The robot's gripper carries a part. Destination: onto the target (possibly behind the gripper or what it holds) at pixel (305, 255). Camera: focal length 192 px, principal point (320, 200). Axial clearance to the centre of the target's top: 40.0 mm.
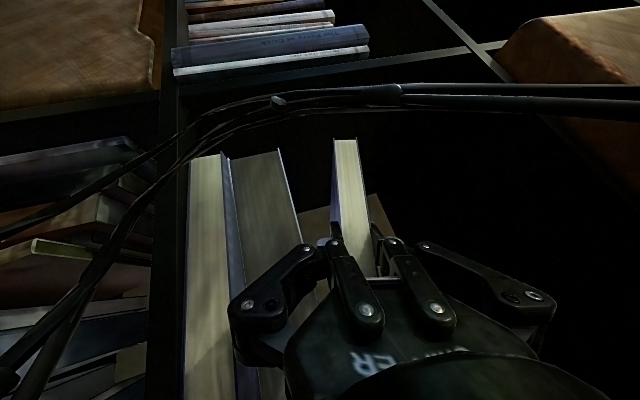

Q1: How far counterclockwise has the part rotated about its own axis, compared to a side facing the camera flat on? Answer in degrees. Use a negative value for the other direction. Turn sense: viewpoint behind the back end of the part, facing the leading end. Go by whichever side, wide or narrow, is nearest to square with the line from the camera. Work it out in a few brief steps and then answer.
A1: Across its leading end, its midline runs from (331, 191) to (338, 319)
Square to the camera, that would run from (331, 186) to (337, 315)
So it's rolled about 13° clockwise
Final answer: -13
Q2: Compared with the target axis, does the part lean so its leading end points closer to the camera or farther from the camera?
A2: Farther
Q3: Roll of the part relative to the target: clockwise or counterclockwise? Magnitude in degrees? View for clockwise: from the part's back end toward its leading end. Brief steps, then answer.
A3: Across its leading end, its midline runs from (331, 191) to (338, 319)
Matched to the target, that would run from (331, 189) to (337, 318)
So it's rolled about 6° clockwise
Final answer: Clockwise, 6°
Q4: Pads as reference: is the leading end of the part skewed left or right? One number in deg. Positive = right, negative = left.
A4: -88
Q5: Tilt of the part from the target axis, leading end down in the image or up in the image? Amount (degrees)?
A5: Up, 14°
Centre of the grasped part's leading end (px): (334, 246)
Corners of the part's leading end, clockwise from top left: (333, 134), (348, 339), (334, 312), (329, 219)
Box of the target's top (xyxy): [278, 145, 340, 386]
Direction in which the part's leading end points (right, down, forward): [-1.00, 0.03, 0.02]
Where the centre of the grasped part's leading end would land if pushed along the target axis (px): (305, 254)
